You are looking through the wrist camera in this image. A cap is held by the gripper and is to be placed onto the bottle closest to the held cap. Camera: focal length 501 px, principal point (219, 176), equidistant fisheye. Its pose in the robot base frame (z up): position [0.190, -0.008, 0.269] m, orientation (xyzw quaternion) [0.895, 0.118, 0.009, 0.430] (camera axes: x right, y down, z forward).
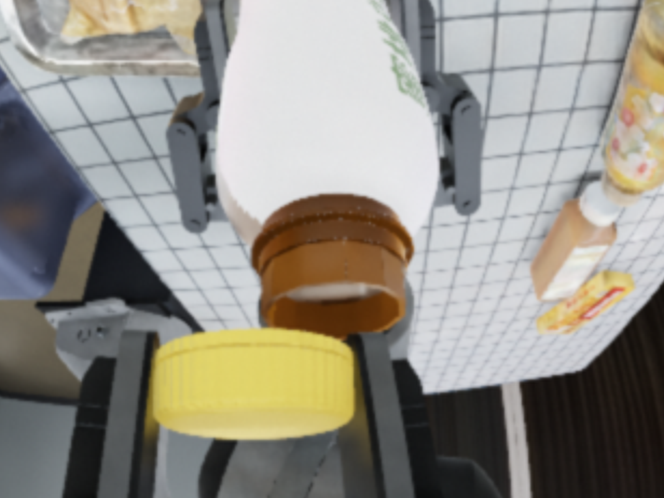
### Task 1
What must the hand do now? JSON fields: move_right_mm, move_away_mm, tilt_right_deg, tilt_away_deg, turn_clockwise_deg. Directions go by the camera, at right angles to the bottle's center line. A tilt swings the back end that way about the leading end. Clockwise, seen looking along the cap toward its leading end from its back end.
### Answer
{"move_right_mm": 17.3, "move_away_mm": 10.0, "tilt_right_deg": -3, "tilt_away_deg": -2, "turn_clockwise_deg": 0}

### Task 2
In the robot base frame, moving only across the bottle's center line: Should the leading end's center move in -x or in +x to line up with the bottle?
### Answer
+x

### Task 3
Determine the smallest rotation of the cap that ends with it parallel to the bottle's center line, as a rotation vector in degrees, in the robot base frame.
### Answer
[-1, -4, 0]

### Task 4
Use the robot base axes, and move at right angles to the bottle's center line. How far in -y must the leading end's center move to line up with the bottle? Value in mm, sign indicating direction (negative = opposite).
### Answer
+3.4

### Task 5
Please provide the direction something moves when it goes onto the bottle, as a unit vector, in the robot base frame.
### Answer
[0.00, 0.00, -1.00]
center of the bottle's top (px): (334, 315)
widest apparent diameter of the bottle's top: 145 px
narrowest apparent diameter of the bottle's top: 59 px
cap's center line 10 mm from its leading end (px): (253, 408)
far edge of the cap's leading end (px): (259, 384)
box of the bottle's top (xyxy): [261, 281, 406, 341]
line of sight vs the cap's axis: 73°
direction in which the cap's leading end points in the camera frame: [0.03, -0.79, 0.61]
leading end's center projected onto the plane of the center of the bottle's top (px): (257, 296)
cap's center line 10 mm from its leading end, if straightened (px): (250, 408)
